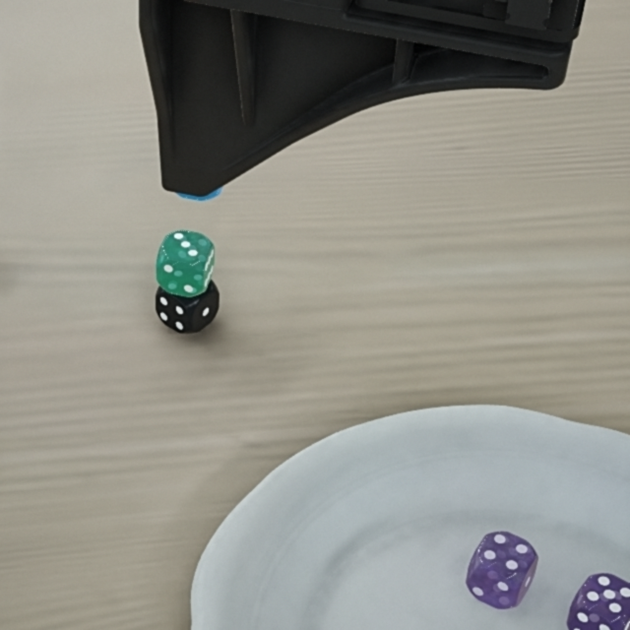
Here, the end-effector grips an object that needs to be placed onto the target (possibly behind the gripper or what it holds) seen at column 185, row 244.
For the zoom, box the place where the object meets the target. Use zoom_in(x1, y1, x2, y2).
zoom_in(120, 130, 290, 300)
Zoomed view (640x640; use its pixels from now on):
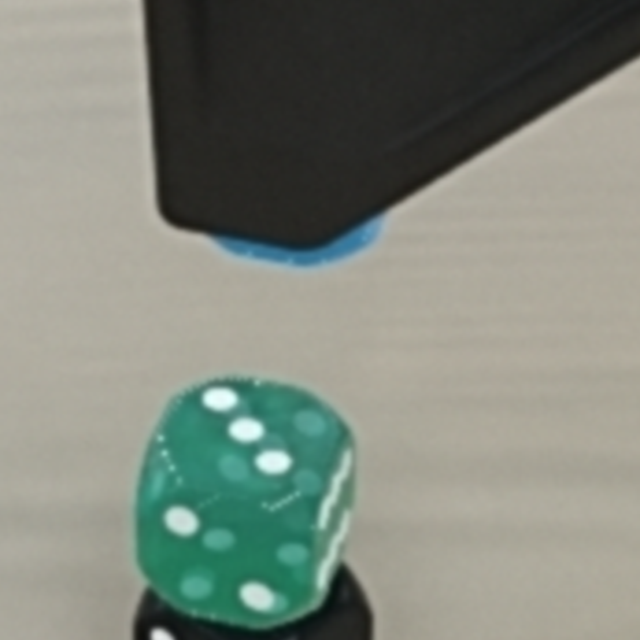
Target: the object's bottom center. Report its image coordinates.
(293, 211)
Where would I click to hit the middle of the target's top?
(246, 430)
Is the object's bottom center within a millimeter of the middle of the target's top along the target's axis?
no
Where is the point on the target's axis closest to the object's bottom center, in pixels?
(248, 205)
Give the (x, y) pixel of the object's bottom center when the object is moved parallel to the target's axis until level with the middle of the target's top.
(290, 437)
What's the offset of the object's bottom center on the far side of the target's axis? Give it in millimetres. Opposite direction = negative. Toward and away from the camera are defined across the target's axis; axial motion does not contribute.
-1
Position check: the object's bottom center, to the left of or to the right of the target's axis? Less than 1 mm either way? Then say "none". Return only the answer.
right
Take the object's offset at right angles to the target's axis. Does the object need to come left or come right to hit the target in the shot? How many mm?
Left, 3 mm
